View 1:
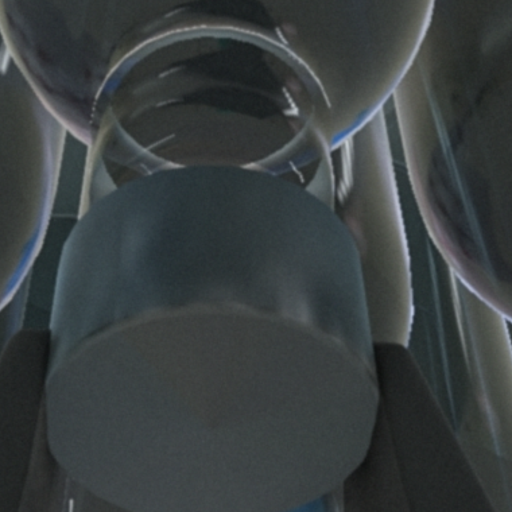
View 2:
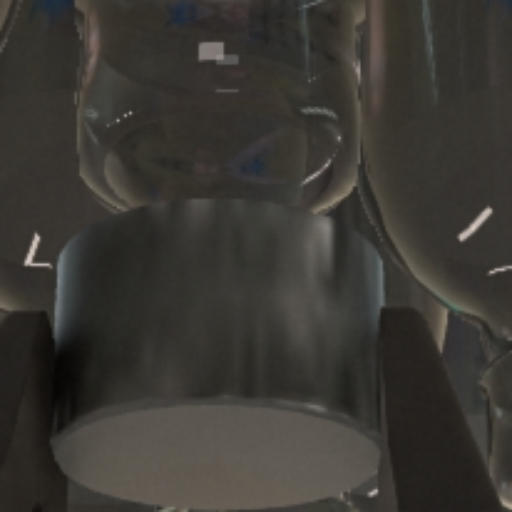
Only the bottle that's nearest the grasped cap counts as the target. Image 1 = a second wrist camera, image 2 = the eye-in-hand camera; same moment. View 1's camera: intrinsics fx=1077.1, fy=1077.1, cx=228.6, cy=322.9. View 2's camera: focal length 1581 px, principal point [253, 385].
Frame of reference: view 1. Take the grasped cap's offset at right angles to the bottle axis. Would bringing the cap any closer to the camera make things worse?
Yes
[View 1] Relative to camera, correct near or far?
Far
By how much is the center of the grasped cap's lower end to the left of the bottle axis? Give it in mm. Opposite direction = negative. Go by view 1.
0.0
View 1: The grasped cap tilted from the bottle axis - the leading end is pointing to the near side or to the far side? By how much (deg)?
1 deg to the far side
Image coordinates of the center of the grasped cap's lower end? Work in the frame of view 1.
[210, 286]
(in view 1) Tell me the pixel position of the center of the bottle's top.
[210, 236]
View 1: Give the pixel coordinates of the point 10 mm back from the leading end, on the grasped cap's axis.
[210, 366]
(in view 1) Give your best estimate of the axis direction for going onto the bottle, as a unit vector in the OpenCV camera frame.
[-0.01, -0.72, 0.69]
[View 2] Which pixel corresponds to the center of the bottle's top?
[219, 172]
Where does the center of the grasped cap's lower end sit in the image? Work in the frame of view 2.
[220, 275]
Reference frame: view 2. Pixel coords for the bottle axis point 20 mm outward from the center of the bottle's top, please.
[217, 384]
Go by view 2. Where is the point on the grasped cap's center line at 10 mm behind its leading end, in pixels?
[219, 383]
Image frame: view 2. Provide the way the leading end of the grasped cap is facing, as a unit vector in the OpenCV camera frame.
[0.00, -0.93, 0.37]
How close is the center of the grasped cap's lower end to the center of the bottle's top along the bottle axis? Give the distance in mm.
9.1 mm
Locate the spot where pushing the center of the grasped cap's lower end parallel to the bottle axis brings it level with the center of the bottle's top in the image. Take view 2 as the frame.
[221, 183]
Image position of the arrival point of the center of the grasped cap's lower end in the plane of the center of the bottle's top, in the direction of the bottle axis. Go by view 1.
[211, 222]
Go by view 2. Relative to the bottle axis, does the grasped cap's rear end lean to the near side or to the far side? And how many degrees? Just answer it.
1 deg to the far side
